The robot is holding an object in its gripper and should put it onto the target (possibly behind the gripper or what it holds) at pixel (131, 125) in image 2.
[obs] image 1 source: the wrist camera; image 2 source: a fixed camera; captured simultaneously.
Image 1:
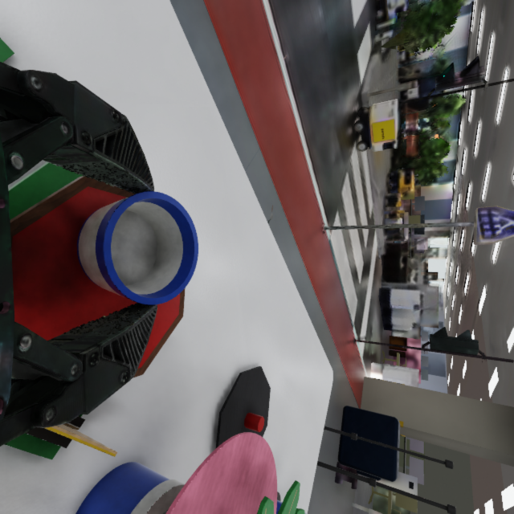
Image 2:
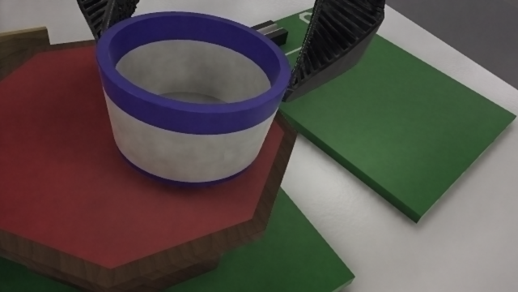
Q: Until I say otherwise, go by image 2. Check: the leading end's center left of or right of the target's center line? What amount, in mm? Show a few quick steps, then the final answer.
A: Leading end at (189, 135), target at (131, 125)
Gap along the axis ≈ 4.0 mm
Pushed straight on, it lands at (188, 142)
Its miss has a component of 57.9 px right
Scale that way ≈ 2.43 px/mm
Offset = 57.9 / 2.43 = 23.8 mm
Answer: right, 23.8 mm
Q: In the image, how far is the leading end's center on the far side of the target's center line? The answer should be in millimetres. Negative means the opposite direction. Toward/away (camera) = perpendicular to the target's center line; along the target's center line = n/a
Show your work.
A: Image 2: leading end at (189, 135), target at (131, 125)
Image 1: leading end at (122, 248), target at (117, 285)
Let g be the gap along the axis, d the offset away from image 2's camera, and s the offset to the right in image 2
s ≈ 23.9 mm
In image 2 it looks -4.9 mm out along the axis: 0.73 g + 0.68 d - 0.06 s = -4.9
In image 1 it looks -0.9 mm out along the axis: 0.59 g - 0.69 d - 0.42 s = -0.9
Solving: g = 4.2 mm, d = -9.6 mm
Answer: -9.6
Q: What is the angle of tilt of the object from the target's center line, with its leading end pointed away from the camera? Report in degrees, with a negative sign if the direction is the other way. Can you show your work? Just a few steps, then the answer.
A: If it were straight, the object would be seen about 46° from end-on
It's seen about 50° from end-on
Its tail end leans 50 - 46 = 4° away from the camera, so its leading end points toward the camera
Answer: -4
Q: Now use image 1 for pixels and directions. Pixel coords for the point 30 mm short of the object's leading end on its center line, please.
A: (150, 248)
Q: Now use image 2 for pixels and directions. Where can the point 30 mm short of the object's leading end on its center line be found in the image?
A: (195, 73)
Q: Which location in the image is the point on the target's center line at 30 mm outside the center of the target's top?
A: (128, 66)
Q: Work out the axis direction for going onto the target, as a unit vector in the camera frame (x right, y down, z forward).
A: [-0.17, 0.70, 0.69]
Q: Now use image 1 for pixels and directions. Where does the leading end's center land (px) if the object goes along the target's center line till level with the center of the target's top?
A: (118, 248)
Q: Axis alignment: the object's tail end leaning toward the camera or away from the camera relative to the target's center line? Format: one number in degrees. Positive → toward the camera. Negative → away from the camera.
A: 4
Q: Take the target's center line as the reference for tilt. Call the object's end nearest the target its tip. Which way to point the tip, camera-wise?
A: Toward the camera.
